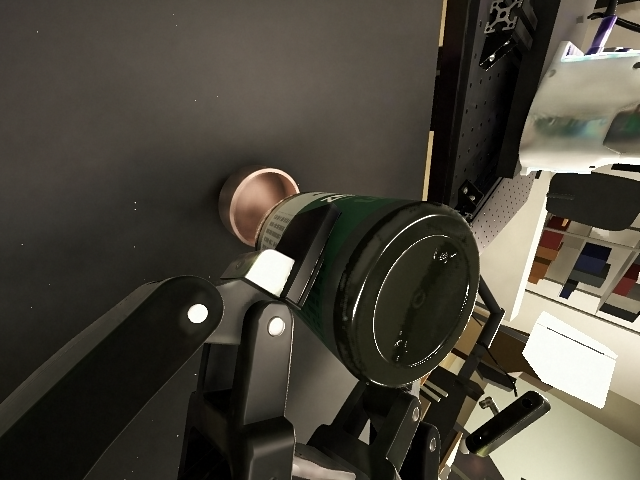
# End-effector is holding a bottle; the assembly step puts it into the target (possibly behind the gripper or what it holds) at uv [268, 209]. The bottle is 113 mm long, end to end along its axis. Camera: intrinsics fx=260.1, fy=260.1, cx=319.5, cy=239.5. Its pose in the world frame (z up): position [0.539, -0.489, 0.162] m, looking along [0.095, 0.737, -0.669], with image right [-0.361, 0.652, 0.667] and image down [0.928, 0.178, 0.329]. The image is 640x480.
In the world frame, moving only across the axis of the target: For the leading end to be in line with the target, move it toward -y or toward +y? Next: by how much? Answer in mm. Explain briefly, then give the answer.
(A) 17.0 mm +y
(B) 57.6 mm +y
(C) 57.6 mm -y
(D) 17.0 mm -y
Move toward the bottom of the picture ≈ -10.1 mm, along [0.99, -0.15, 0.00]
Move away from the viewer ≈ -18.7 mm, along [0.15, 0.99, 0.00]
y: -10.1 × -0.15 + -18.7 × 0.99 = -17.0 mm
Answer: D
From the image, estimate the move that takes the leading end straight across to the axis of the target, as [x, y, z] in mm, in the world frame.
[-12.7, -17.0, 0.0]
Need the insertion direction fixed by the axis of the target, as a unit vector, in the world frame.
[0.00, 0.00, -1.00]
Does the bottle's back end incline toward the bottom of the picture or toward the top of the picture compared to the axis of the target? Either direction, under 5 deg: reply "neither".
neither
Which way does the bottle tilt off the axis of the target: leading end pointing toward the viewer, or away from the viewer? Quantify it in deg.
Away, 16 deg
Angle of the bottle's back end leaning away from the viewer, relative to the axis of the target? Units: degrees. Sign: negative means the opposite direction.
-16
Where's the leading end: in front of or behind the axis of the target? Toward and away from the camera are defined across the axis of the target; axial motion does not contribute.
Behind
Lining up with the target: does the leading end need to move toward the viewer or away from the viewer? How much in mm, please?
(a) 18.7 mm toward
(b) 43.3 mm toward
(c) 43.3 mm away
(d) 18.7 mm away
a
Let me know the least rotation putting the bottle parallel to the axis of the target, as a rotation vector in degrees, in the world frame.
[-16, 4, 0]
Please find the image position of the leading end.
[289, 237]
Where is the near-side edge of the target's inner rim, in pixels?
[237, 193]
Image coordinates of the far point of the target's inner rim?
[293, 223]
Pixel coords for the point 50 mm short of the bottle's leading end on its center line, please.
[326, 254]
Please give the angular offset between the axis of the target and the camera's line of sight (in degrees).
35 deg
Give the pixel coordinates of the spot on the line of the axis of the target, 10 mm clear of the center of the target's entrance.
[277, 213]
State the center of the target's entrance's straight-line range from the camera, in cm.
17.5 cm
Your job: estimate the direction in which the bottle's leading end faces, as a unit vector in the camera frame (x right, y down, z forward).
[-0.49, -0.19, 0.85]
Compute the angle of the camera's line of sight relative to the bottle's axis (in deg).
25 deg
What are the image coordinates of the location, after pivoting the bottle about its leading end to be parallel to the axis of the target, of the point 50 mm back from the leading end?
[341, 265]
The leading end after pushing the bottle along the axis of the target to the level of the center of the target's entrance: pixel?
[281, 233]
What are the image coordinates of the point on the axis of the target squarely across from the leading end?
[276, 213]
